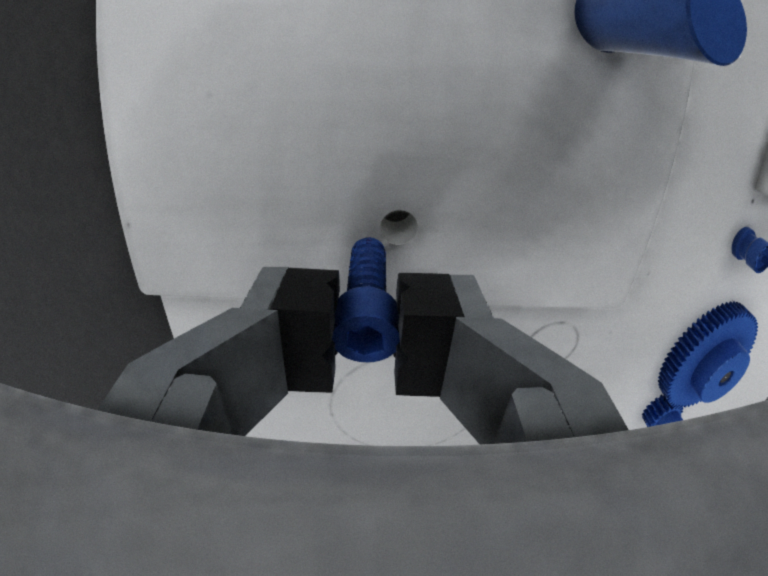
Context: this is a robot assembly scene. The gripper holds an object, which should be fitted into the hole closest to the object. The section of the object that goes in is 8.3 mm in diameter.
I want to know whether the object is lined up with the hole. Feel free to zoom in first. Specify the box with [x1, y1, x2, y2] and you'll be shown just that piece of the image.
[270, 200, 460, 390]
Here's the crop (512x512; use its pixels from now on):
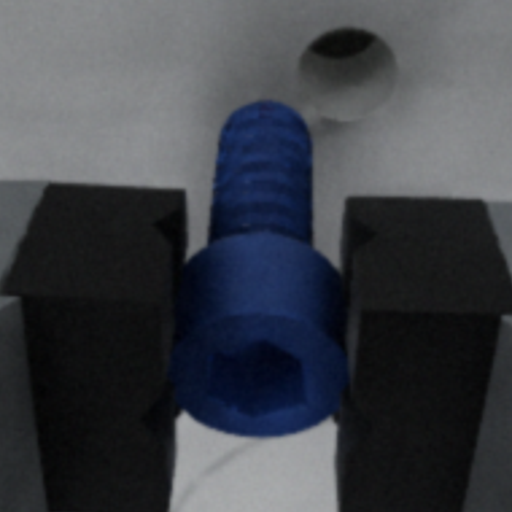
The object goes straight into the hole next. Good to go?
No. Tilt the object's back end 6 degrees toward the viewer, pivoting on its leading end. Move the object 8 mm to the right and 4 mm toward the viewer. Then guide it straight in.
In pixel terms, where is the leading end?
[266, 139]
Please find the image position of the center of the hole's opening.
[347, 75]
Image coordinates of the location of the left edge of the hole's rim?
[297, 79]
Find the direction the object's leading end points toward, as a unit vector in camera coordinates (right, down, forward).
[-0.01, -0.64, 0.77]
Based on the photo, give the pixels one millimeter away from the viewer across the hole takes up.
10.1
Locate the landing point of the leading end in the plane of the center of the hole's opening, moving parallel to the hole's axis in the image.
[266, 121]
